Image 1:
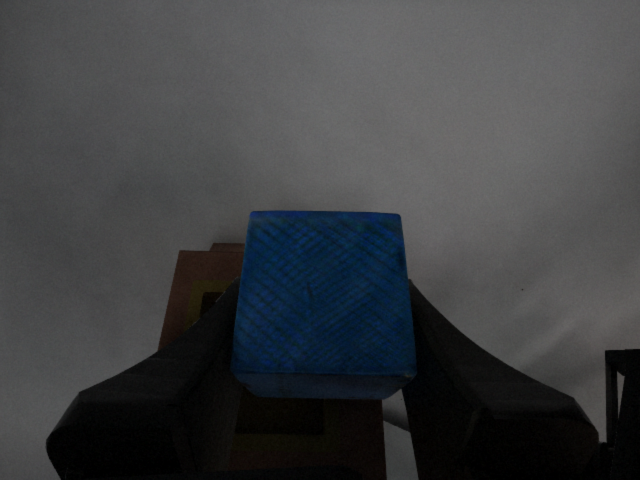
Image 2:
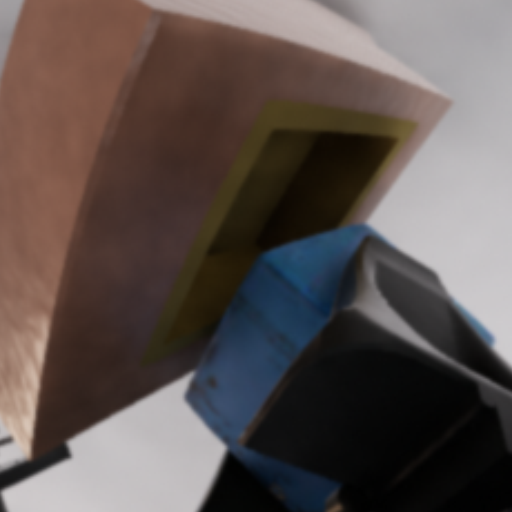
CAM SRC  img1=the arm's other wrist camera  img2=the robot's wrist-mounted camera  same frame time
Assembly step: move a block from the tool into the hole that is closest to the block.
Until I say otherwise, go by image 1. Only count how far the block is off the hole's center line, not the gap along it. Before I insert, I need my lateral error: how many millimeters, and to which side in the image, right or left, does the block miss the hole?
25 mm, right
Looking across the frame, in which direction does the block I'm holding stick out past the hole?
To the right.
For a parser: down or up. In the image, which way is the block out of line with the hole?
up
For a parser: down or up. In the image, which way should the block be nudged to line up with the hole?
down
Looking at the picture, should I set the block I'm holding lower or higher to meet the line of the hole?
lower
